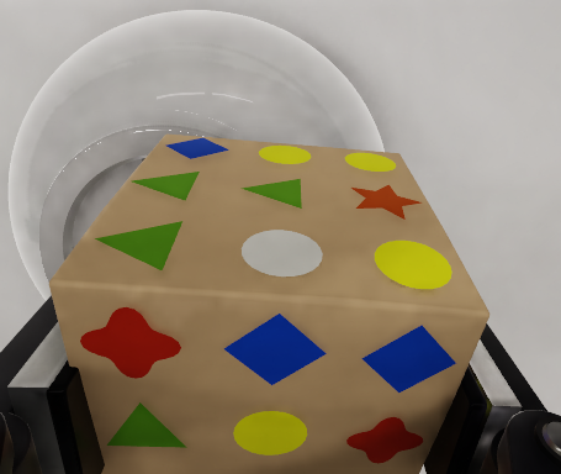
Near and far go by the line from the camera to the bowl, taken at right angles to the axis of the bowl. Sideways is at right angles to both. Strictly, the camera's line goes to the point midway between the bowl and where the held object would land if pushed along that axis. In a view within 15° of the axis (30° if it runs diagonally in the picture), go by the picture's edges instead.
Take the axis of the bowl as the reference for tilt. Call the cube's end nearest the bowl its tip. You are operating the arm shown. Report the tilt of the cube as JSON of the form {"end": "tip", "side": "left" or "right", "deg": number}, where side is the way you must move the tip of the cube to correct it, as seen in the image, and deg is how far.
{"end": "tip", "side": "right", "deg": 6}

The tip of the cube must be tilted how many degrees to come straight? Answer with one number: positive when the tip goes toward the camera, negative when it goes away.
-10°

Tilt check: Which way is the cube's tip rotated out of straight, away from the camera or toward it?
The tip is rotated 10° toward the camera.

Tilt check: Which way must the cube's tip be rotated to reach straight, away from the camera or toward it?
The tip must be rotated 10° away from the camera.

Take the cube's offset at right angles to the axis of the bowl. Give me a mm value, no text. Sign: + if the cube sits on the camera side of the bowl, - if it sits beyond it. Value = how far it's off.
20.4

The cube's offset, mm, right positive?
23.1 mm

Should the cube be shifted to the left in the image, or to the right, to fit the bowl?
It should be shifted to the left.

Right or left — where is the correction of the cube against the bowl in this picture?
Left
